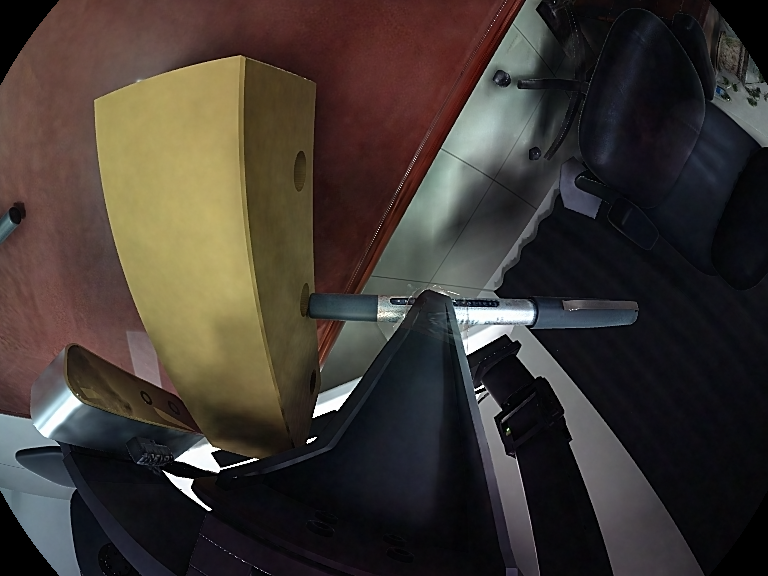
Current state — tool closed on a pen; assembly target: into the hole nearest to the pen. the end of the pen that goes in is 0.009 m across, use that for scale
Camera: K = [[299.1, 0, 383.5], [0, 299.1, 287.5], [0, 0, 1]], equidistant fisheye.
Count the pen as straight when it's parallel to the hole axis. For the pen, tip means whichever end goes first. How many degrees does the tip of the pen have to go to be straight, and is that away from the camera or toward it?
1.7°, away from the camera

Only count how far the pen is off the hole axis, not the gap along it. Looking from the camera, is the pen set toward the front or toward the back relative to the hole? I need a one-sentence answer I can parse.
It is set toward the back.

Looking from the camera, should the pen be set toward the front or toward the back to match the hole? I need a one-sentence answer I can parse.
It should be set toward the front.

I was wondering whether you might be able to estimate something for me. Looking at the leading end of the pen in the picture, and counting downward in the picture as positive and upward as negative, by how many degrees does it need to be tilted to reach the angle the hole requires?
-3.3°

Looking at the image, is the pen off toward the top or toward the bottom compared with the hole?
It's off toward the bottom of the image.
